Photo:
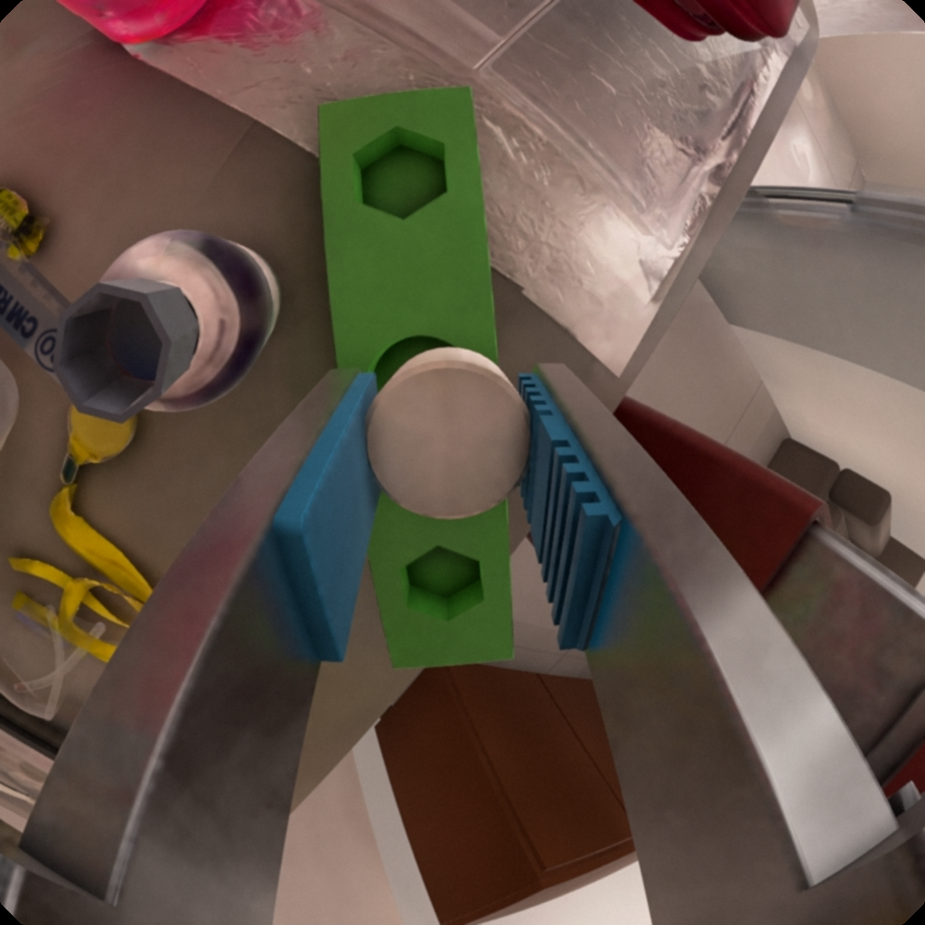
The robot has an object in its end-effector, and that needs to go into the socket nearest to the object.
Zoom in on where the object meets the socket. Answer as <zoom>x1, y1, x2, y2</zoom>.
<zoom>300, 260, 580, 540</zoom>
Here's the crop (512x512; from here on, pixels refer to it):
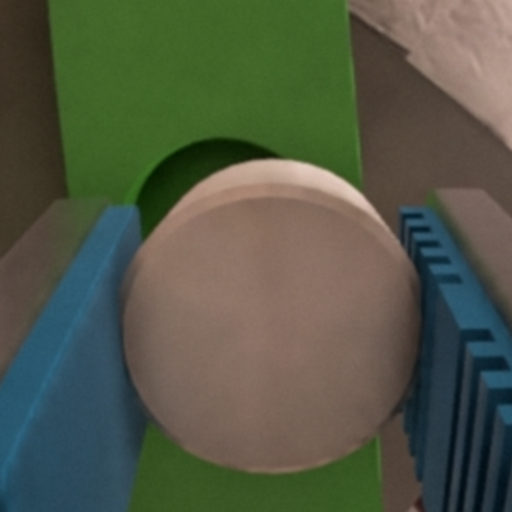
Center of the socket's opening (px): [219, 236]
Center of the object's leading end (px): [273, 276]
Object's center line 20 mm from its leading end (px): [270, 328]
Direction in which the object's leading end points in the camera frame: [-0.02, -0.34, 0.94]
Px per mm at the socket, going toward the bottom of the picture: 6.5
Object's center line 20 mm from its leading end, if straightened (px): [276, 316]
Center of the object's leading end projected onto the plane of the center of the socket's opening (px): [270, 239]

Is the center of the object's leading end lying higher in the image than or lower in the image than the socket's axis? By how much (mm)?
Lower, 0.5 mm

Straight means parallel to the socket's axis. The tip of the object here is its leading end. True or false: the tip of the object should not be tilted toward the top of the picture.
True

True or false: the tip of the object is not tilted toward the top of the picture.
False

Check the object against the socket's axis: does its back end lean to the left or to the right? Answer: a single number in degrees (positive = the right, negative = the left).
-1
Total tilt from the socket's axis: 3°
